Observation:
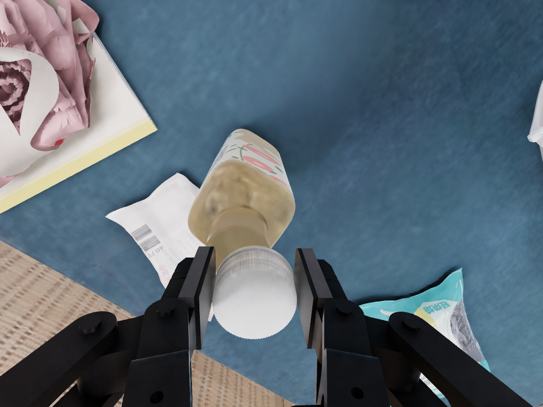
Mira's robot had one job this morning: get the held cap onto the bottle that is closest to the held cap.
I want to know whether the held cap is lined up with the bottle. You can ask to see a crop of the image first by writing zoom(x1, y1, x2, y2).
zoom(160, 170, 350, 360)
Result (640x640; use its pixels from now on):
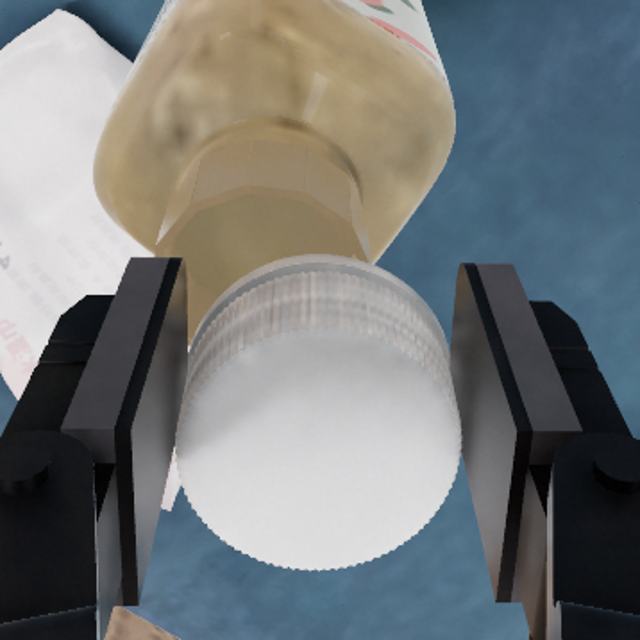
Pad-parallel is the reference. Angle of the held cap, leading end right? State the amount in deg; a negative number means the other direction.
0
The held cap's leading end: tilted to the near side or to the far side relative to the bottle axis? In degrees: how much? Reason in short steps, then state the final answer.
Leading end at (319, 374)
10 mm back along its center line: (319, 414)
If it were straight, that would be at (319, 423)
The difference has a component of 7.9 px to the near side
At about 5.91 px/mm, that's 7.9 / 5.91 = 1.3 mm
Its rear end leans asin(1.3 / 10) = 7° that way, so its leading end points to the far side
Answer: Far side, 7°
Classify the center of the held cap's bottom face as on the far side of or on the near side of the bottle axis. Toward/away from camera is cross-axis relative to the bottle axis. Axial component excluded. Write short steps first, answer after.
Leading end at (319, 374), bottle at (261, 282)
Gap along the axis ≈ 7.5 mm
Pushed straight on, it lands at (318, 342)
Its miss has a component of 58.2 px to the far side
Scale that way ≈ 5.61 px/mm
Offset = 58.2 / 5.61 = 10.4 mm
Answer: Far side
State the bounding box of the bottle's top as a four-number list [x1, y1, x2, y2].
[151, 185, 370, 371]
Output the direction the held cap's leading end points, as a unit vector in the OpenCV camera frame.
[-0.06, -0.27, 0.96]
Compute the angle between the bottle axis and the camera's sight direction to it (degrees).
34°
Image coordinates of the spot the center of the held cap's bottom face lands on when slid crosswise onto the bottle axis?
(258, 312)
